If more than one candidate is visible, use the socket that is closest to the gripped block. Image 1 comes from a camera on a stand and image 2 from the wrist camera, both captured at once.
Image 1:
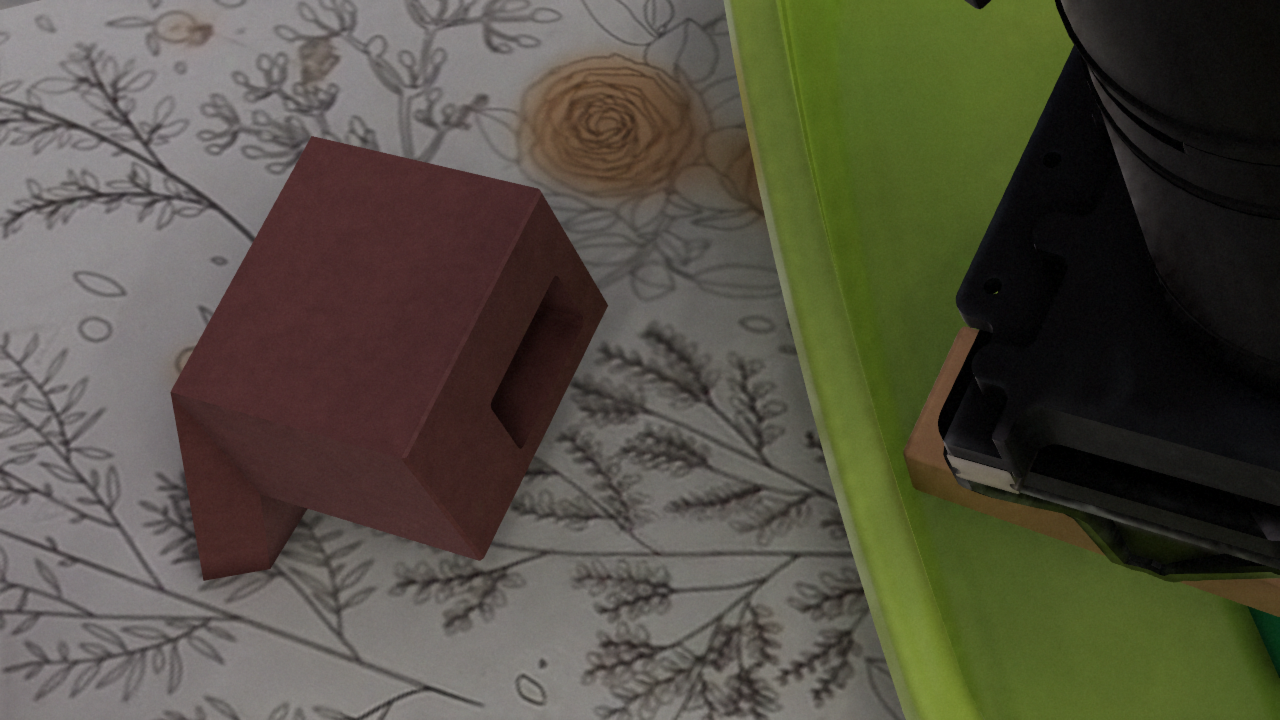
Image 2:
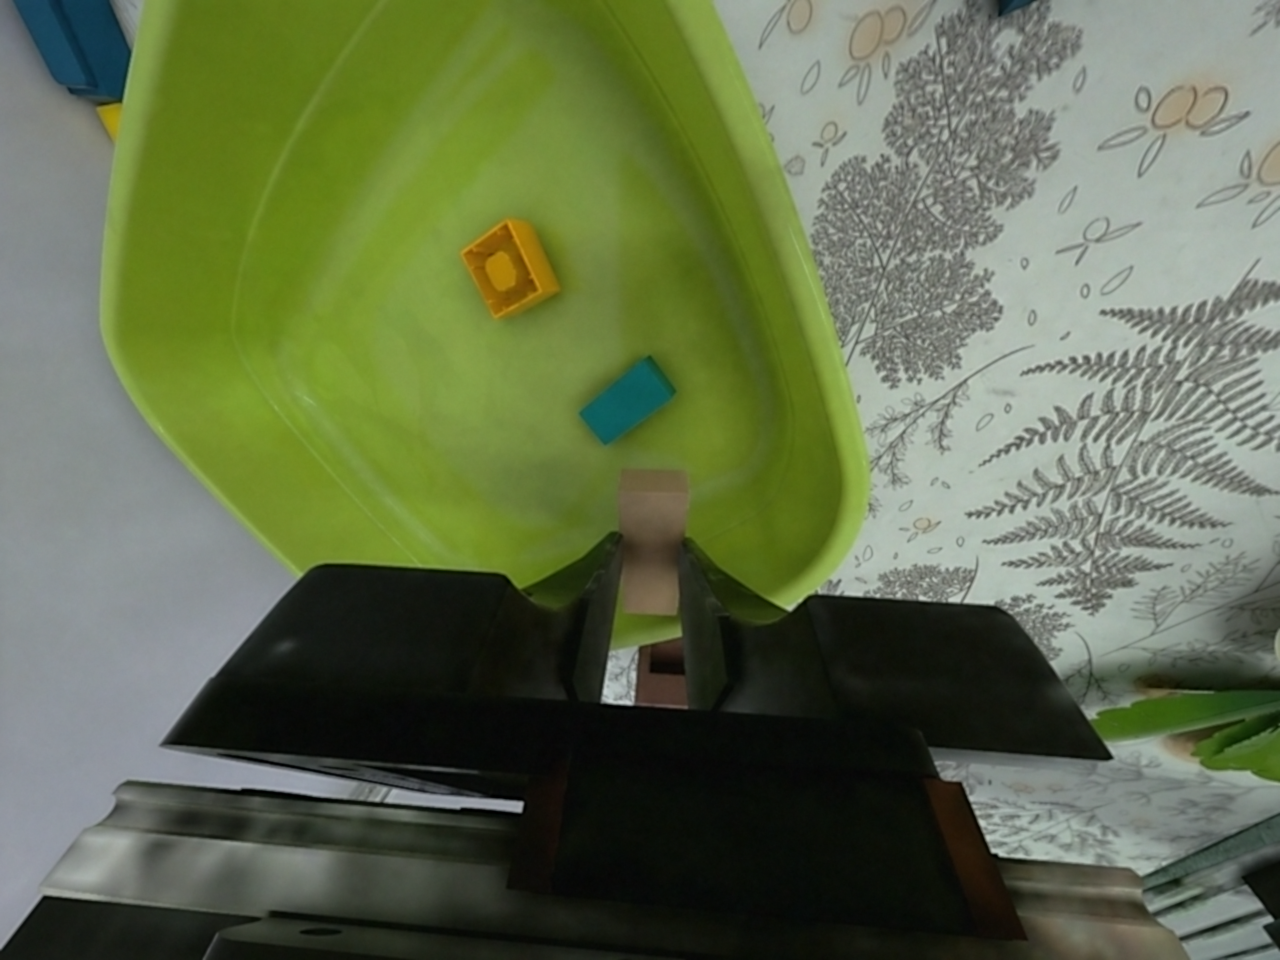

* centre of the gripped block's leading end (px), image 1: x=935, y=406
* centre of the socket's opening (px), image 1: x=538, y=362
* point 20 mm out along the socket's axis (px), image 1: x=637, y=388
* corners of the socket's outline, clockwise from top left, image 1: x=555, y=272, x=585, y=321, x=520, y=451, x=489, y=405
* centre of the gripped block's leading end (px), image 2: x=650, y=601
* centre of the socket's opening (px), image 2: x=670, y=660
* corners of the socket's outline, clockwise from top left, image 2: x=649, y=645, x=692, y=647, x=693, y=676, x=647, y=673
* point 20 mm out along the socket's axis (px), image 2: x=671, y=647
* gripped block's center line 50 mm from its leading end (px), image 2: x=652, y=529
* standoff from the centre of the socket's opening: 71.0 mm
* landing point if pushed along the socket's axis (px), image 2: x=652, y=656
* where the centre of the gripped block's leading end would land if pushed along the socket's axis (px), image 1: x=568, y=313
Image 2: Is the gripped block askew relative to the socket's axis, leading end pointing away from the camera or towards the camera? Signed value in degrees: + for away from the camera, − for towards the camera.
-7
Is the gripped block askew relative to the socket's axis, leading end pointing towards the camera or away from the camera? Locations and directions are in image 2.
towards
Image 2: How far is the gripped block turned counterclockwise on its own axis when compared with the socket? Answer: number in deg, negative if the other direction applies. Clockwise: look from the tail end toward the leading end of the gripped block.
1
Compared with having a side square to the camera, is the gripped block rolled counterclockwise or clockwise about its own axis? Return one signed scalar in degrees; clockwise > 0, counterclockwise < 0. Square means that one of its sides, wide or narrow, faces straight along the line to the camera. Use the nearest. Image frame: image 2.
0
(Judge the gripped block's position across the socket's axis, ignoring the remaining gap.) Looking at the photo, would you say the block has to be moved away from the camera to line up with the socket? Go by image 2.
No
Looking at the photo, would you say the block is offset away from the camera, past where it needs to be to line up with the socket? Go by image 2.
Yes
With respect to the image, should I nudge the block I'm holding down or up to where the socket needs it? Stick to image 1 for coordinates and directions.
down
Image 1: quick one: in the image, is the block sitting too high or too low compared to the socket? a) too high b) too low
a
